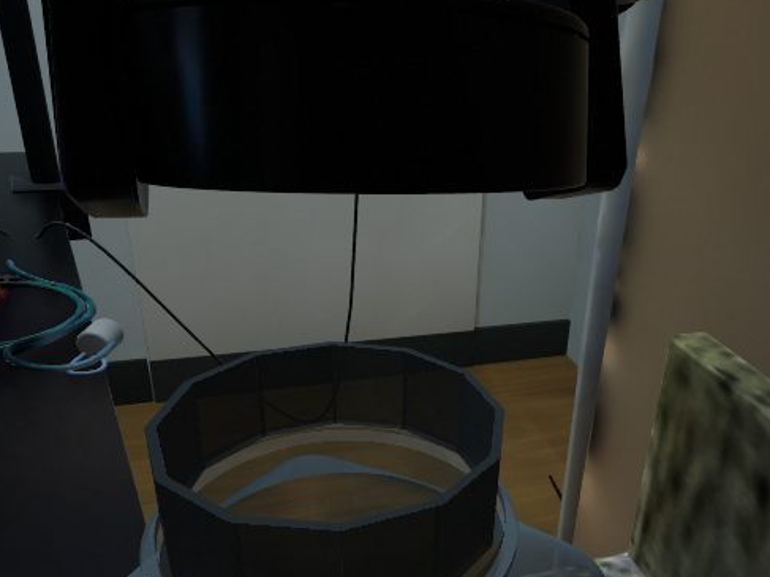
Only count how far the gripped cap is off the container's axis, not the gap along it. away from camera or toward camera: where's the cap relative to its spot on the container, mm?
away from camera, 4.8 mm
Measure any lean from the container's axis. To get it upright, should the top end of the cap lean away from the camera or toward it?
toward
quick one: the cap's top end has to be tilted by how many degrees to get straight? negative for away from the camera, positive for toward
+12°
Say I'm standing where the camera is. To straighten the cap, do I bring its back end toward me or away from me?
Toward
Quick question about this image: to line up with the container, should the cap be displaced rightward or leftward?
It should be displaced leftward.
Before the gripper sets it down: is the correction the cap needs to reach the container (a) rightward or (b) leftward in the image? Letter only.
b
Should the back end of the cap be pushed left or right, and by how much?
Right, 2°
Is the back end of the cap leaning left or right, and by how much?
Left, 2°
